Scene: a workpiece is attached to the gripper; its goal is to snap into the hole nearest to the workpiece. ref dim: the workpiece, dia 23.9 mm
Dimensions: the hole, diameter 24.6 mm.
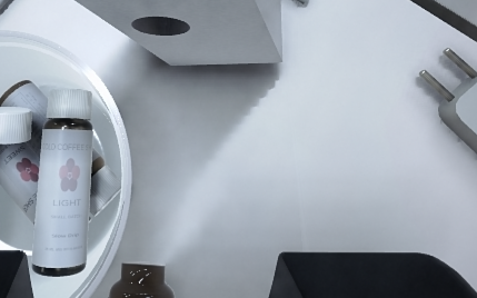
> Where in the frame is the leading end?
(143, 264)

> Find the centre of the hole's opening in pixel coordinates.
(160, 26)

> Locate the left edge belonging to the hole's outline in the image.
(131, 24)

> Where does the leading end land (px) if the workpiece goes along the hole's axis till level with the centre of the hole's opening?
(158, 31)

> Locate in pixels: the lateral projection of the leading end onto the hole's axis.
(144, 268)

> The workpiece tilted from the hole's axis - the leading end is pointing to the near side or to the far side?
far side

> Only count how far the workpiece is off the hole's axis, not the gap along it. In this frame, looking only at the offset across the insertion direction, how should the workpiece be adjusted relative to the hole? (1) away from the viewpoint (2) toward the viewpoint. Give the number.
2
